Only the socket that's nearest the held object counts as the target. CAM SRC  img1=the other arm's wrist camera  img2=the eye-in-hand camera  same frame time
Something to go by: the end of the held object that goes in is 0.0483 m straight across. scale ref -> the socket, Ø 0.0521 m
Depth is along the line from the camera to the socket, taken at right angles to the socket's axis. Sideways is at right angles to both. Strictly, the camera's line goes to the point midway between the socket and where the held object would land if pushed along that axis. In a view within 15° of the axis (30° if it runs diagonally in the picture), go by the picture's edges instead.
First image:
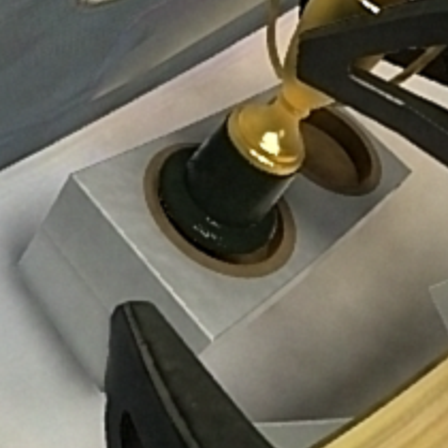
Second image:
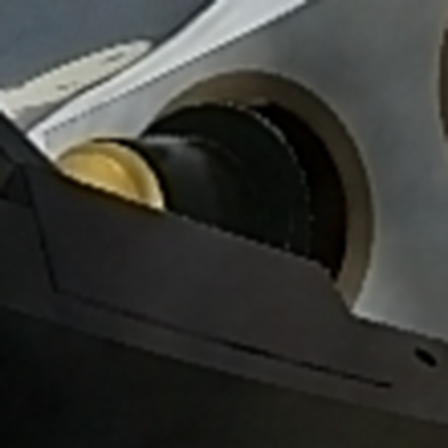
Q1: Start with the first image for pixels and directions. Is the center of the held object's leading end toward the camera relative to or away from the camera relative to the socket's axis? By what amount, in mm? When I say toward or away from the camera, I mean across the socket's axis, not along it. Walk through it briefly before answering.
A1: The first image: leading end at [217, 199], socket at [222, 206]
The second image: leading end at [205, 223], socket at [232, 228]
Let g be the gap along the axis, d the offset away from the first image's camera, and s the offset to the right in the first image
s ≈ -2.9 mm
In the first image it looks 0.7 mm out along the axis: 0.77 g + 0.63 d = 0.7
In the second image it looks 5.4 mm out along the axis: 0.59 g - 0.66 d - 0.46 s = 5.4
Solving: g = 3.4 mm, d = -3.1 mm
Answer: Toward, 3.1 mm
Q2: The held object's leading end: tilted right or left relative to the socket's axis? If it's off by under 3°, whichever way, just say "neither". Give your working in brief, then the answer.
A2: Leading end at [217, 199]
50 mm back along its center line: [295, 100]
If it were straight, that would be at [289, 97]
The difference has a component of 6.5 px right
At about 3.1 px/mm, that's 6.5 / 3.1 = 2.1 mm
Its back end leans asin(2.1 / 50) = 2° that way, so its leading end points left
Answer: neither
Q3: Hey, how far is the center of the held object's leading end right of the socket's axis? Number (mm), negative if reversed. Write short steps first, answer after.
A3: Leading end at [217, 199], socket at [222, 206]
Gap along the axis ≈ 3.4 mm
Pushed straight in, it lands at [213, 205]
Its miss has a component of 8.0 px left
Scale that way ≈ 2.73 px/mm
Offset = 8.0 / 2.73 = 2.9 mm
Answer: -2.9
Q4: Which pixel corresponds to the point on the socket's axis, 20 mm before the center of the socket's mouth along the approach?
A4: [250, 169]
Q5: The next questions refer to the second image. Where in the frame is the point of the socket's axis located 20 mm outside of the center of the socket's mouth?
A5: [167, 225]
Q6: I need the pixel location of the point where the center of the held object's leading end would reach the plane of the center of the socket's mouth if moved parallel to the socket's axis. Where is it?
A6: [215, 224]
